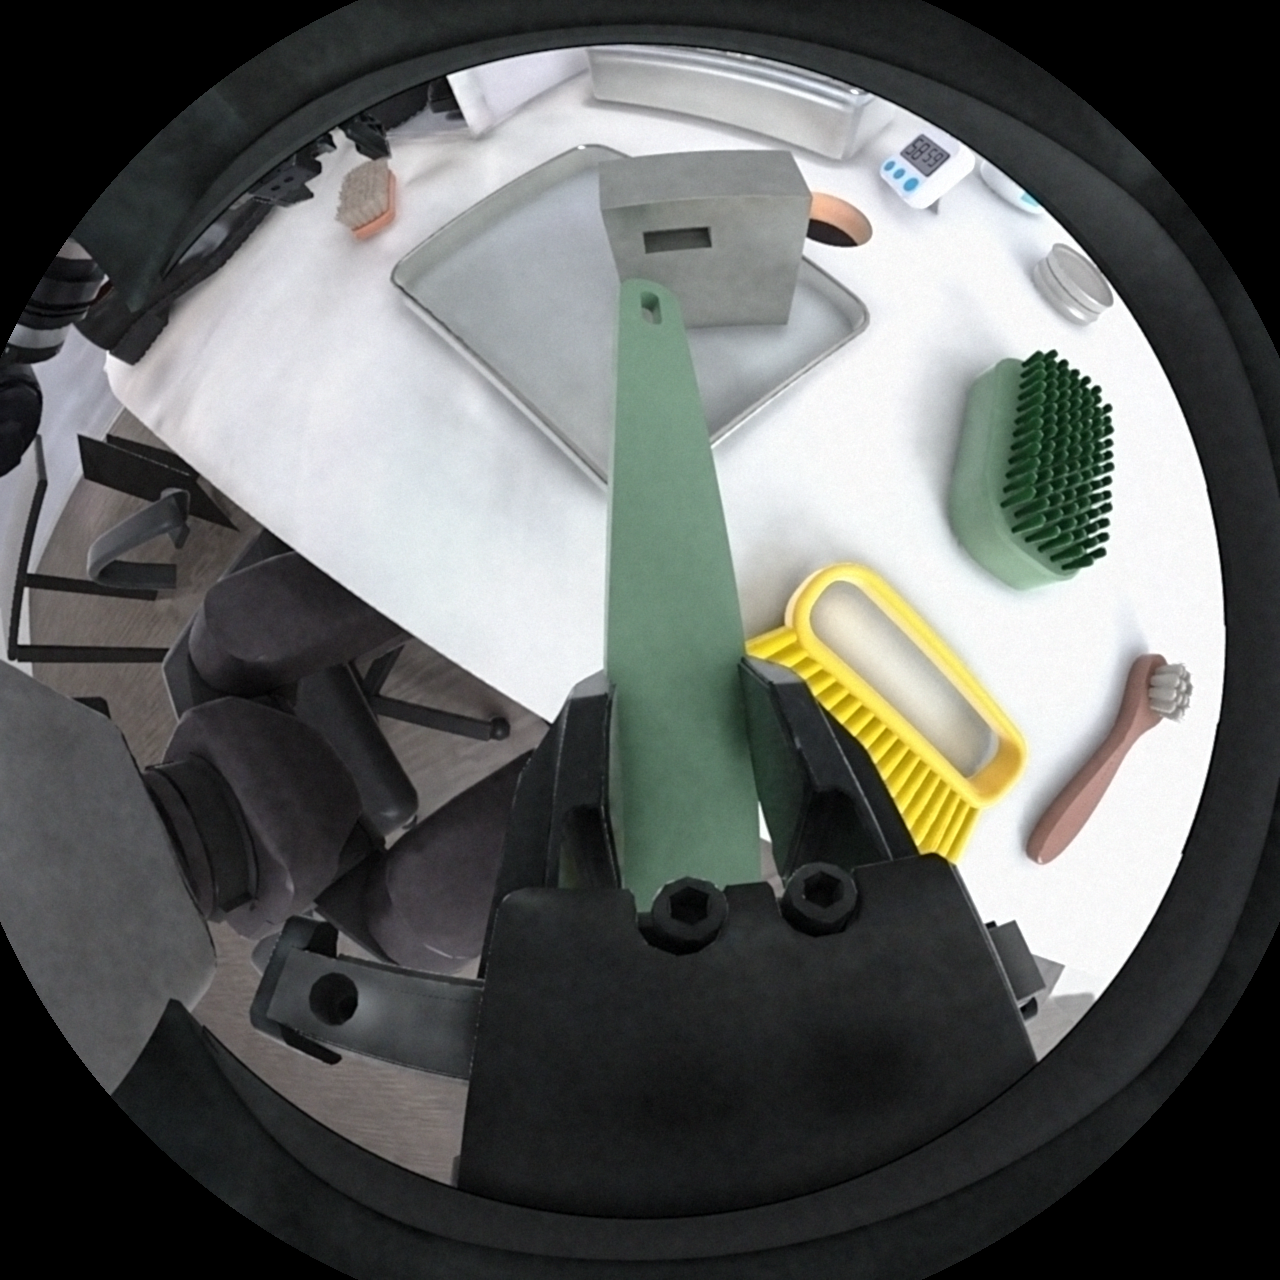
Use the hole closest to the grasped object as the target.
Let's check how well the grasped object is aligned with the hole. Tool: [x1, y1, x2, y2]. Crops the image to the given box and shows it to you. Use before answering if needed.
[430, 180, 760, 510]
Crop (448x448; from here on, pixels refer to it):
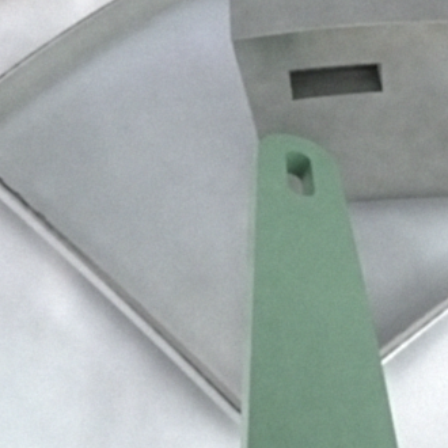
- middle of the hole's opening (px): (336, 81)
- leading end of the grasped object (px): (291, 147)
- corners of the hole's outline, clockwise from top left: (286, 70), (382, 62), (383, 92), (292, 100)
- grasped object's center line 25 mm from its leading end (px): (296, 200)
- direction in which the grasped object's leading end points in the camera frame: [-0.05, -0.96, 0.26]
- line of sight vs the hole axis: 41 deg
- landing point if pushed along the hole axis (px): (286, 96)
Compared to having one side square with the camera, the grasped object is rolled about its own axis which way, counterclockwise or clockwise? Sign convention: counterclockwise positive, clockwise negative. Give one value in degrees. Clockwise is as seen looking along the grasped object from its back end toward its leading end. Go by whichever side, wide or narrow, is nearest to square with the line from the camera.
-22
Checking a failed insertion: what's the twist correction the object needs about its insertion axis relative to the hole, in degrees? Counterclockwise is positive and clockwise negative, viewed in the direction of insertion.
26°
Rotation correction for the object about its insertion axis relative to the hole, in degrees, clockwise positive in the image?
-26
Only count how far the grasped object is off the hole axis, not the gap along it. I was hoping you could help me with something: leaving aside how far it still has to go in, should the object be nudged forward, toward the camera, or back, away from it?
forward
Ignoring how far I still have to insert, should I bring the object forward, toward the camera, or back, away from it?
I should bring it forward.
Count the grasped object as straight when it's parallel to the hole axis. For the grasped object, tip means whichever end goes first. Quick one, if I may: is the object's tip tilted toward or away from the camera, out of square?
Away
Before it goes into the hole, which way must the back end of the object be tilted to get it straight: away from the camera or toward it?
The back end must be tilted 13° away from the camera.
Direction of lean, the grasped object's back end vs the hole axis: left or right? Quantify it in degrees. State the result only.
1 deg right
